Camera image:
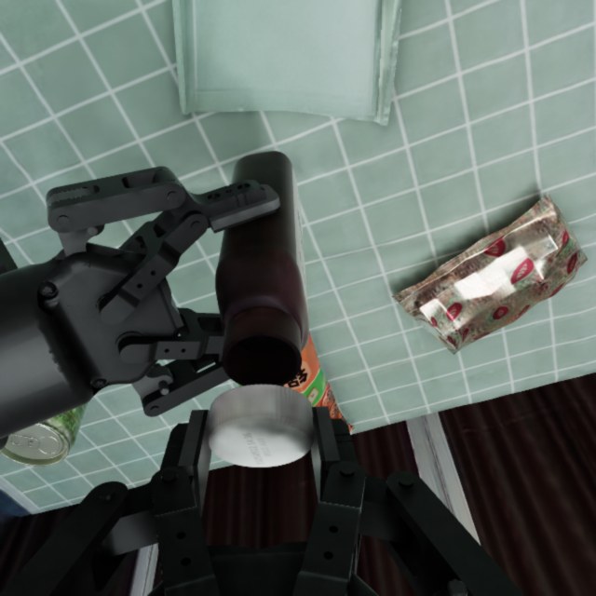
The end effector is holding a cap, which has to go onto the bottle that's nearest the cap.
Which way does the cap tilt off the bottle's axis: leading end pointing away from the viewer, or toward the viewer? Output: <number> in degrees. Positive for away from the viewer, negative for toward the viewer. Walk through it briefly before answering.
Leading end at [261, 410]
10 mm back along its center line: [261, 432]
If it were straight, that would be at [261, 430]
The difference has a component of 3.3 px away from the viewer
At about 1.62 px/mm, that's 3.3 / 1.62 = 2.0 mm
Its rear end leans asin(2.0 / 10) = 12° that way, so its leading end points toward the viewer
Answer: -12
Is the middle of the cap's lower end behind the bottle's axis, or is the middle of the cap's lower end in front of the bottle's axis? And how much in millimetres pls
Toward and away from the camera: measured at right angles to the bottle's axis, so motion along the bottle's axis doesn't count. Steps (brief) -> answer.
Leading end at [261, 410], bottle at [261, 362]
Gap along the axis ≈ 22.3 mm
Pushed straight on, it lands at [262, 370]
Its miss has a component of 8.4 px away from the viewer
Scale that way ≈ 1.63 px/mm
Offset = 8.4 / 1.63 = 5.2 mm
Answer: behind, 5.2 mm
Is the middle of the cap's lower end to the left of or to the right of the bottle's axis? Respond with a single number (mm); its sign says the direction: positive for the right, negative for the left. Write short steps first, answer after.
Leading end at [261, 410], bottle at [261, 362]
Gap along the axis ≈ 22.3 mm
Pushed straight on, it lands at [262, 370]
Its miss has a component of 0.7 px to the right
Scale that way ≈ 2.29 px/mm
Offset = 0.7 / 2.29 = 0.3 mm
Answer: 0.3
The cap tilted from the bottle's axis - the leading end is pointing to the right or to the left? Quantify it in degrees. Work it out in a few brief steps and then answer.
Leading end at [261, 410]
10 mm back along its center line: [261, 432]
If it were straight, that would be at [261, 430]
The difference has a component of 0.3 px to the right
At about 2.55 px/mm, that's 0.3 / 2.55 = 0.1 mm
Its rear end leans asin(0.1 / 10) = 1° that way, so its leading end points to the left
Answer: left, 1 deg
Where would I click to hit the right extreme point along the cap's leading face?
[312, 410]
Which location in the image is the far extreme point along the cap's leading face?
[260, 433]
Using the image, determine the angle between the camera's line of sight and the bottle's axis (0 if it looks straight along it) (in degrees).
45 deg
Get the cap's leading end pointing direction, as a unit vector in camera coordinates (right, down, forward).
[-0.04, -0.76, 0.65]
